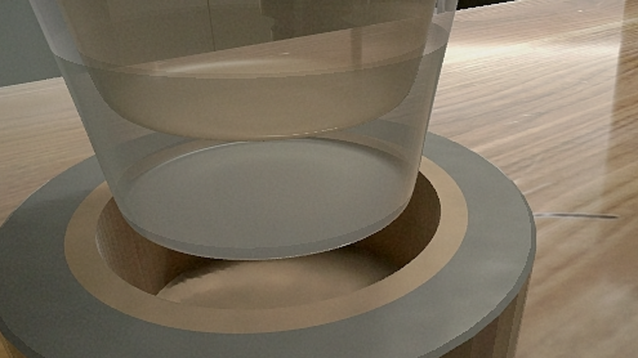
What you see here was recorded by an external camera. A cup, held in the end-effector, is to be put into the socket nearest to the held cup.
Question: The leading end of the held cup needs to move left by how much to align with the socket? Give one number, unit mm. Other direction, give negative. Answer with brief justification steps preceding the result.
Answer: Bottom at (271, 188), socket at (274, 201)
Gap along the axis ≈ 3.3 mm
Pushed straight in, it lands at (272, 202)
Its miss has a component of 1.2 px left
Scale that way ≈ 4.75 px/mm
Offset = 1.2 / 4.75 = 0.3 mm
=> -0.3

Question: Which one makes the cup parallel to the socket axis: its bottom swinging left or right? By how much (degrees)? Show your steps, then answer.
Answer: Bottom at (271, 188)
30 mm back along its center line: (259, 40)
If it were straight, that would be at (257, 42)
The difference has a component of 3.1 px right
At about 5.55 px/mm, that's 3.1 / 5.55 = 0.6 mm
Its upper end leans asin(0.6 / 30) = 1° that way, so its bottom points left
=> Right, 1°

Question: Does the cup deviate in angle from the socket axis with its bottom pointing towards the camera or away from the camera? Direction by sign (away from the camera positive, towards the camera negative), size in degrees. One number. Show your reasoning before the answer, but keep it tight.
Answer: Bottom at (271, 188)
30 mm back along its center line: (259, 40)
If it were straight, that would be at (257, 42)
The difference has a component of 2.1 px away from the camera
At about 1.37 px/mm, that's 2.1 / 1.37 = 1.5 mm
Its upper end leans asin(1.5 / 30) = 3° that way, so its bottom points towards the camera
=> -3
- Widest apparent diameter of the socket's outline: 346 px
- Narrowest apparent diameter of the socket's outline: 171 px
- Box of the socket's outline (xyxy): [96, 136, 440, 309]
